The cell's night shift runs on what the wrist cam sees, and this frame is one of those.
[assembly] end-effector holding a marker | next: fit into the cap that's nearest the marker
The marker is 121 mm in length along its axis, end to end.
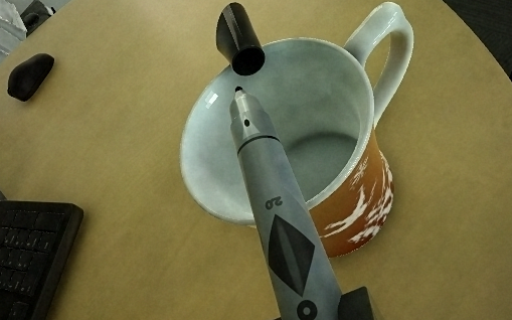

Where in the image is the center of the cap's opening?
[248, 61]

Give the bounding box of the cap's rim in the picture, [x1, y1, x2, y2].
[234, 48, 263, 74]

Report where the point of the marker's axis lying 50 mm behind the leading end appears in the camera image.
[270, 184]

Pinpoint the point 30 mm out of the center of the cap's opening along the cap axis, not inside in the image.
[268, 106]

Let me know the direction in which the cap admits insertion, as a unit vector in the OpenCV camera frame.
[-0.30, -0.79, 0.54]

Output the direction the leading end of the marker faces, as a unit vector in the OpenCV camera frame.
[-0.25, -0.76, 0.60]

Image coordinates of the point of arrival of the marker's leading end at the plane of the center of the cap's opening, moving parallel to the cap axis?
[225, 55]

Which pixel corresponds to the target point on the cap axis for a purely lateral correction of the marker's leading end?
[261, 90]

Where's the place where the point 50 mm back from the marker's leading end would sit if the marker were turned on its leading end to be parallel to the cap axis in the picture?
[277, 189]

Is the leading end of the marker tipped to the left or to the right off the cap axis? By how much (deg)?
Right, 1 degree

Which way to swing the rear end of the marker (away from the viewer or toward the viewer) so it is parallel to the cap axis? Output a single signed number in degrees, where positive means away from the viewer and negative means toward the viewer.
5

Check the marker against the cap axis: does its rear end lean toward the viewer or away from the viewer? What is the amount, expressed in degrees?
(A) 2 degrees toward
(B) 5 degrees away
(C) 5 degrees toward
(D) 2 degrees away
C

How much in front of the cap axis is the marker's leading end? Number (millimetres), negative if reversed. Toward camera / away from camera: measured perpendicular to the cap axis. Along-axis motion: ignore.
8

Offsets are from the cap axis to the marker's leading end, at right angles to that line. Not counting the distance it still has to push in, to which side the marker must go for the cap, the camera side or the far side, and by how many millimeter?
To the far side, 8 mm.

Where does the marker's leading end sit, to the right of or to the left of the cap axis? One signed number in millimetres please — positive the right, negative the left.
-8

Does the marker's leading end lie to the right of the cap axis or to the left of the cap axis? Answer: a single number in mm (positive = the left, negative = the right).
8
